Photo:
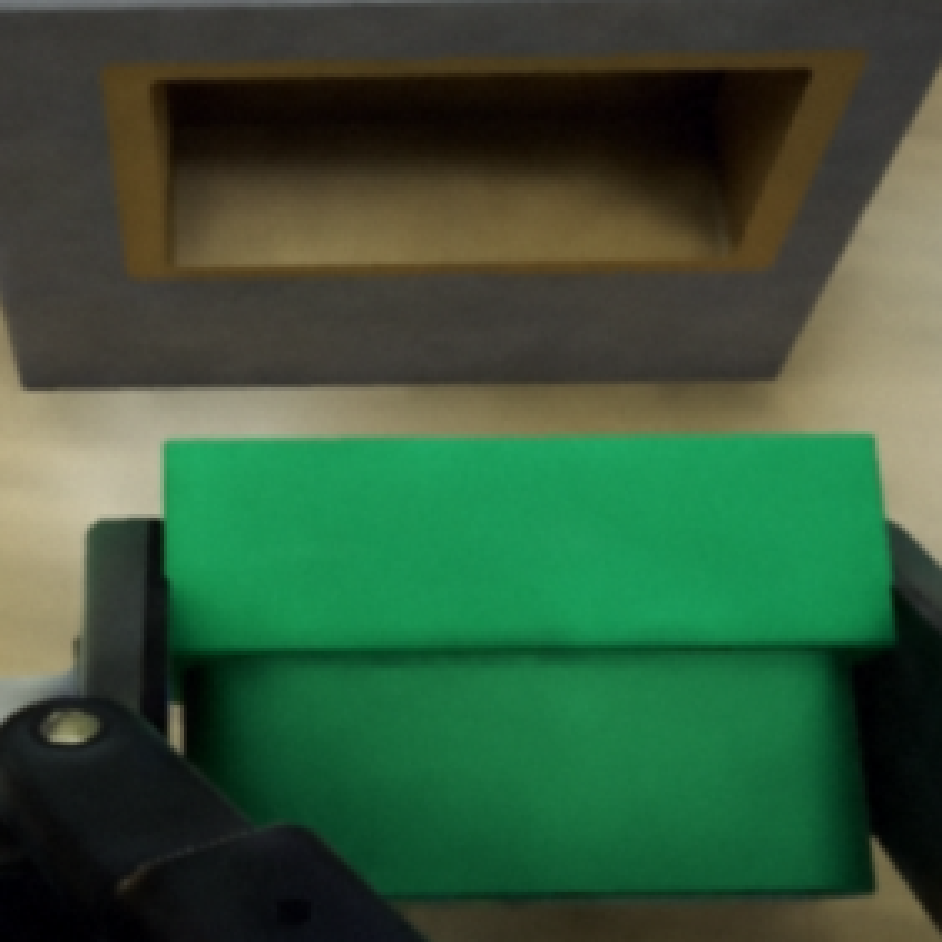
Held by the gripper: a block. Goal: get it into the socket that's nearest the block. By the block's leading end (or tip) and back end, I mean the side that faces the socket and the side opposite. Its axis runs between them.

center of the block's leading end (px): [490, 482]
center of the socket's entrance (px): [463, 176]
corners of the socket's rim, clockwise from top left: [149, 80], [814, 67], [733, 258], [167, 267]
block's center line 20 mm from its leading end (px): [503, 690]
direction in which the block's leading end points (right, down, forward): [-0.01, -0.96, 0.28]
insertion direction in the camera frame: [0.00, -0.89, 0.46]
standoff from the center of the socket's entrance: 36.4 mm
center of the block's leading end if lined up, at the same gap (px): [488, 483]
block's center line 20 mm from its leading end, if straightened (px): [506, 679]
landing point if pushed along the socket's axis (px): [465, 175]
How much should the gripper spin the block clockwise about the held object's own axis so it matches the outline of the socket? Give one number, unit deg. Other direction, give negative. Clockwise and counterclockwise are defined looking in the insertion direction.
-3
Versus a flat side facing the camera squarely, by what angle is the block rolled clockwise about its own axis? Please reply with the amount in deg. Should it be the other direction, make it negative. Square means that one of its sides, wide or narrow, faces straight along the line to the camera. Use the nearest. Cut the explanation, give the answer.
11
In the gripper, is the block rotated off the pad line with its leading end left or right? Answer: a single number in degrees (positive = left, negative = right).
0
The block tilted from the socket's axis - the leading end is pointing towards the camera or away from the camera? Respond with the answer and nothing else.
towards
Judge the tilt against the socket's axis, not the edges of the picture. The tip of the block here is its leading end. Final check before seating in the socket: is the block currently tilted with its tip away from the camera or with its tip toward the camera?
It is tilted with its tip 11° toward the camera.
